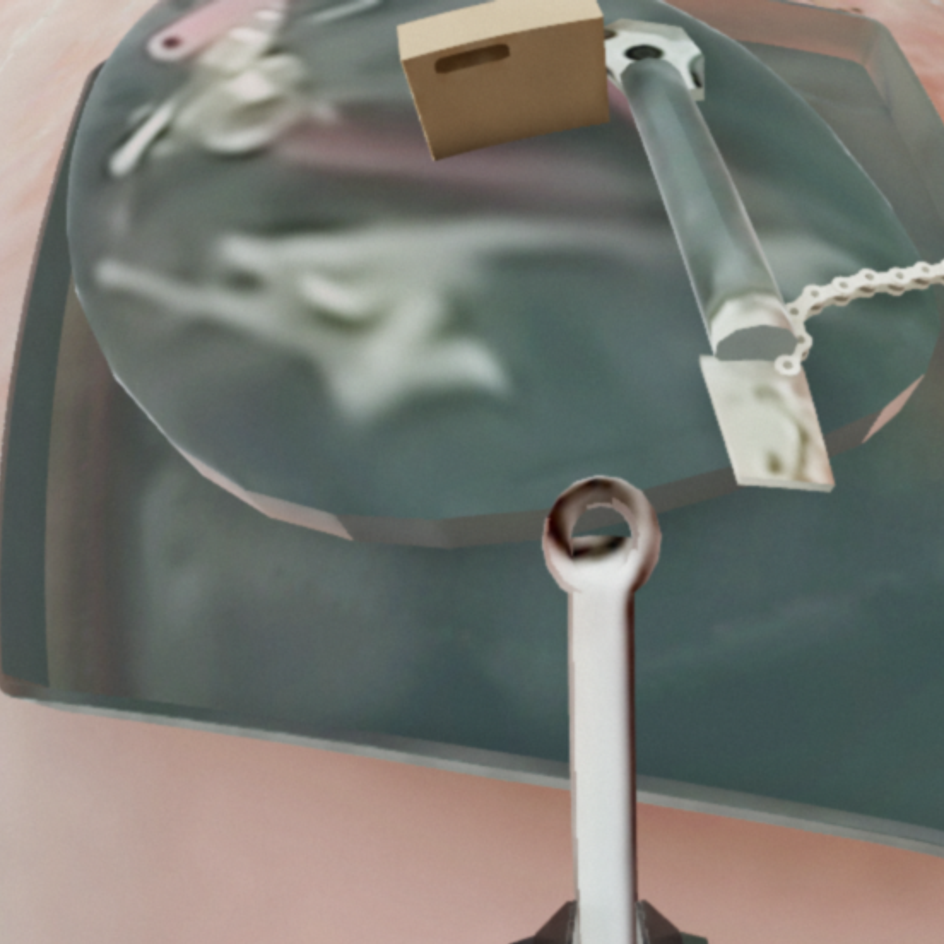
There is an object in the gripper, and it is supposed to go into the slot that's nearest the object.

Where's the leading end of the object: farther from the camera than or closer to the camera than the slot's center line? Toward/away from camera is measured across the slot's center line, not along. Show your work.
Leading end at (600, 474), slot at (472, 58)
Gap along the axis ≈ 202.2 mm
Pushed straight in, it lands at (487, 26)
Its miss has a component of 27.4 px closer to the camera
Scale that way ≈ 2.06 px/mm
Offset = 27.4 / 2.06 = 13.3 mm
=> Closer
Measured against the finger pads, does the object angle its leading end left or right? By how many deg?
0°
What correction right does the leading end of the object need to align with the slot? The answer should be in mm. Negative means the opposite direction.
-7.6
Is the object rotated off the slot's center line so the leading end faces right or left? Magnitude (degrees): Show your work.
Leading end at (600, 474)
50 mm back along its center line: (600, 694)
If it were straight, that would be at (652, 683)
The difference has a component of 54.0 px left
At about 4.68 px/mm, that's 54.0 / 4.68 = 11.5 mm
Its back end leans asin(11.5 / 50) = 13° that way, so its leading end points right
=> 13° right
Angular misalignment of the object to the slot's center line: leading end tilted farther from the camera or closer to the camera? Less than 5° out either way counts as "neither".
Closer
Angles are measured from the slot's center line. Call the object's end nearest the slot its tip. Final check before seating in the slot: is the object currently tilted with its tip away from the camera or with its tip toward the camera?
It is tilted with its tip 11° toward the camera.
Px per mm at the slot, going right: 2.9
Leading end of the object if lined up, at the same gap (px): (574, 506)
